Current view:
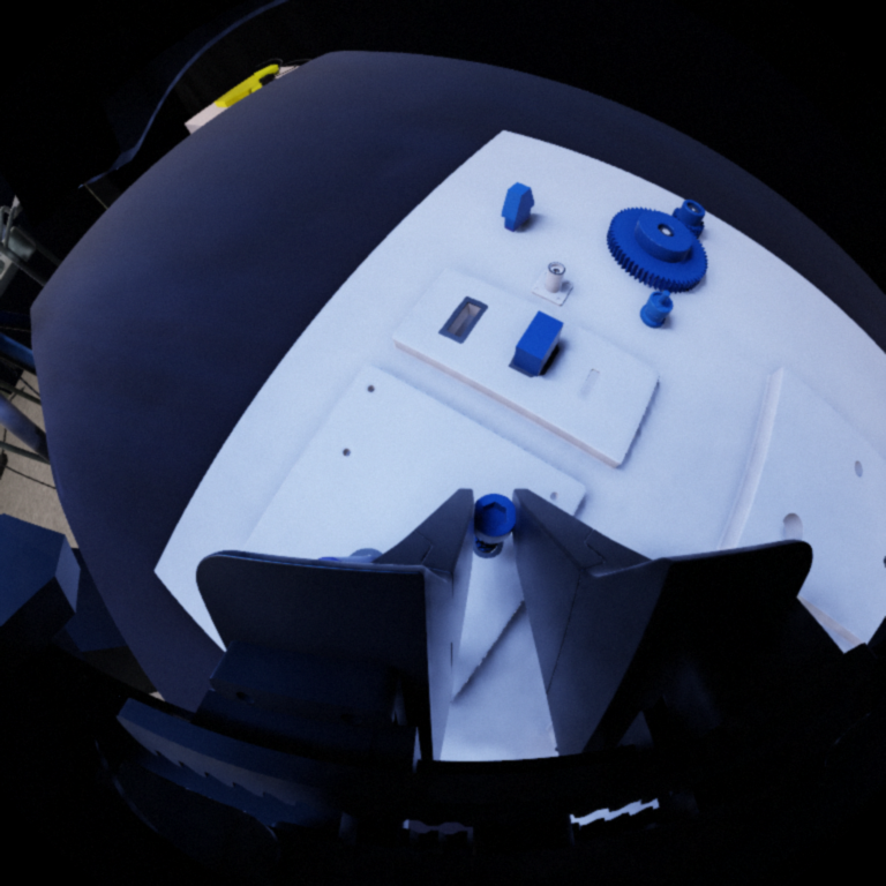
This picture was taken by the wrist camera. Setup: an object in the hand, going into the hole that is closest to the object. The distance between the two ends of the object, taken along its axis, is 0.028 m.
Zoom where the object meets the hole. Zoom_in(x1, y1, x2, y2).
zoom_in(420, 500, 540, 620)
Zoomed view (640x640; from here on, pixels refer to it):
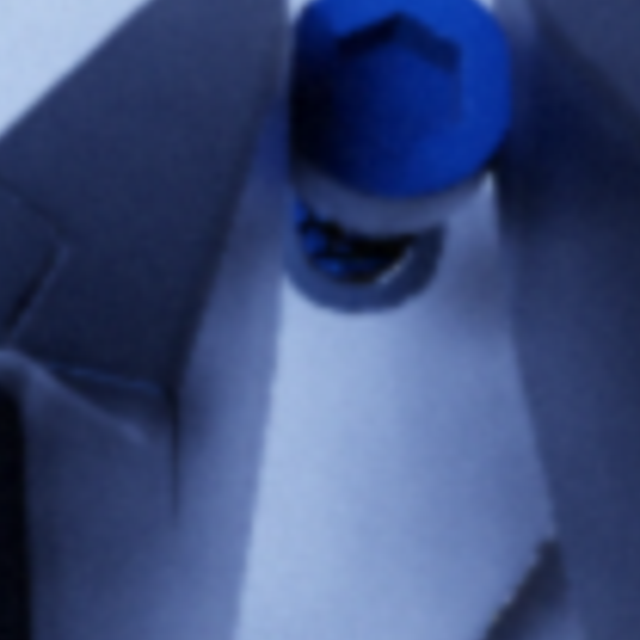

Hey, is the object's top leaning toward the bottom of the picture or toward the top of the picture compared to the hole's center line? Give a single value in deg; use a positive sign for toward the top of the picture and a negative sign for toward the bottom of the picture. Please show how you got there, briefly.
Lower end at (356, 218)
20 mm back along its center line: (384, 127)
If it were straight, that would be at (360, 208)
The difference has a component of 81.7 px toward the top of the picture
At about 18.32 px/mm, that's 81.7 / 18.32 = 4.5 mm
Its top leans asin(4.5 / 20) = 13° that way, so its lower end points toward the bottom of the picture
Answer: 13

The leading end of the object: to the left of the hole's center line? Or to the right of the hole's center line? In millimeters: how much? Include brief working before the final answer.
Lower end at (356, 218), hole at (356, 225)
Gap along the axis ≈ 18.2 mm
Pushed straight in, it lands at (354, 224)
Its miss has a component of 2.1 px to the left
Scale that way ≈ 13.86 px/mm
Offset = 2.1 / 13.86 = 0.2 mm
Answer: left, 0.2 mm

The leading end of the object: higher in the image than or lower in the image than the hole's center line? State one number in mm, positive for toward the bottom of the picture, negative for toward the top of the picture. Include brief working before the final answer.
Lower end at (356, 218), hole at (356, 225)
Gap along the axis ≈ 18.2 mm
Pushed straight in, it lands at (354, 224)
Its miss has a component of 0.8 px toward the top of the picture
Scale that way ≈ 13.73 px/mm
Offset = 0.8 / 13.73 = 0.1 mm
Answer: -0.1

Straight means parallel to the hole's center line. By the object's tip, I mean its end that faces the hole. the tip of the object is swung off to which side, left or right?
left

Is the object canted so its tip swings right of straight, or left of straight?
Left
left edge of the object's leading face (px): (292, 218)
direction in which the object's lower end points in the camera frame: [0.03, 0.48, 0.88]
